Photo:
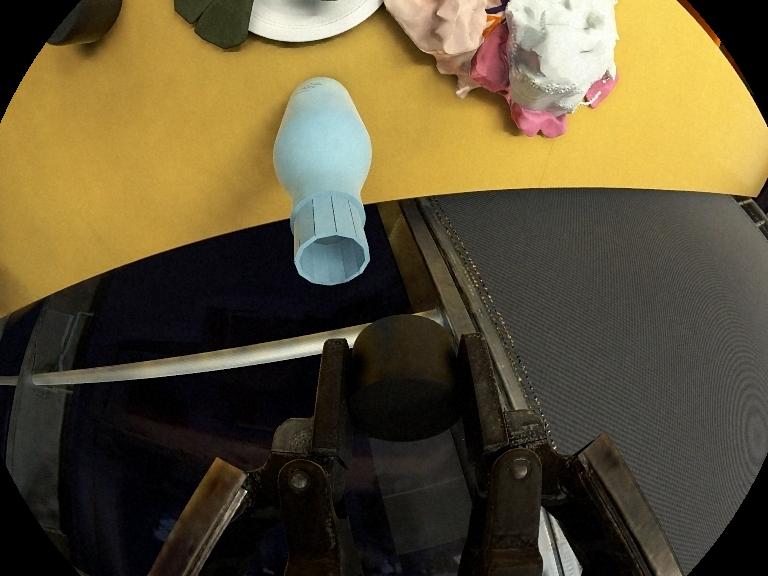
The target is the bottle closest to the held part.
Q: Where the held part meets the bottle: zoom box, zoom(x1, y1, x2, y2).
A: zoom(160, 160, 500, 500)
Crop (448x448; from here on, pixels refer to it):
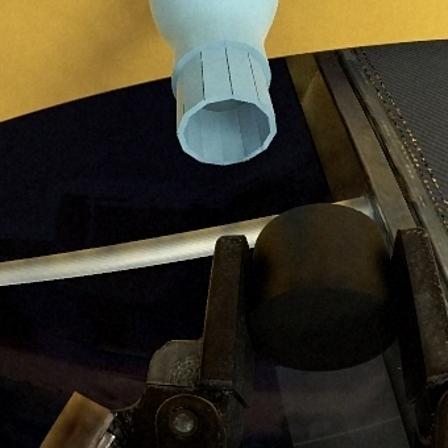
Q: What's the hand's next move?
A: Tilt the held part's tail end 11° right and 23° away from the camera, pivoting on its leading end. Shift the held part 19 mm left and 12 mm towards the camera. Then push it straight on.
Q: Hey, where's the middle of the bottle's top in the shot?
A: [227, 133]
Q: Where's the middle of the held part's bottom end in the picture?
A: [320, 256]
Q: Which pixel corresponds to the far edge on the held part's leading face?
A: [322, 298]
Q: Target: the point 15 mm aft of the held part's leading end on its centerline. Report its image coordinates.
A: [322, 297]
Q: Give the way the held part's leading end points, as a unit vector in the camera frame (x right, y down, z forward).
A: [0.02, -0.51, 0.86]
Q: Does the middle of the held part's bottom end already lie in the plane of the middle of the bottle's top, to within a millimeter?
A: No
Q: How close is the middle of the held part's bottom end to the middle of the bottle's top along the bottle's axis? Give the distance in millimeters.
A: 42 mm
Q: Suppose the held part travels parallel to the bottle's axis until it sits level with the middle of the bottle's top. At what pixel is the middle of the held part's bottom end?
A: [289, 145]
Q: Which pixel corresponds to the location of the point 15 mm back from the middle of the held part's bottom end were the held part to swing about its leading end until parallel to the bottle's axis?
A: [334, 306]
